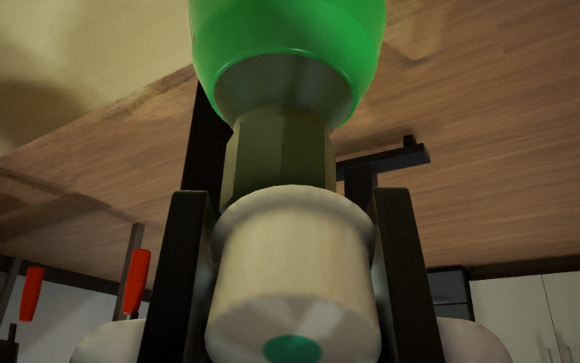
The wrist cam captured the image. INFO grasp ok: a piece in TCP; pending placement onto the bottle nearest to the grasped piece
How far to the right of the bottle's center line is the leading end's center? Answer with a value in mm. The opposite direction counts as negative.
4
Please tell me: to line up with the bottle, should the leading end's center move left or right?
left
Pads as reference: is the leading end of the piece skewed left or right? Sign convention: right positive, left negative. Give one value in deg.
2
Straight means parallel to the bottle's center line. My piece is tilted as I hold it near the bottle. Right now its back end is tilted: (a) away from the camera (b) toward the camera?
b
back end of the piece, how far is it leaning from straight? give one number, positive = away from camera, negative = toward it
-27°
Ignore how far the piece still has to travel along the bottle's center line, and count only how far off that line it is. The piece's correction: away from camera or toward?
Away from the camera.
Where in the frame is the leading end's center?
x=295, y=250
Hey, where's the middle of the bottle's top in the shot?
x=278, y=214
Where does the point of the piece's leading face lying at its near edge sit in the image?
x=300, y=182
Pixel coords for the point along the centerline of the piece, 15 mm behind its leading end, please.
x=293, y=310
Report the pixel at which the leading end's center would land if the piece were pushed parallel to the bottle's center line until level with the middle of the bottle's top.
x=296, y=198
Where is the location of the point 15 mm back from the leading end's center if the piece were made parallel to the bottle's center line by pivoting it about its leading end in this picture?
x=293, y=324
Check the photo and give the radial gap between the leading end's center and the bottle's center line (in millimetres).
11
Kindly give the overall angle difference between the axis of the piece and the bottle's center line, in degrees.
27
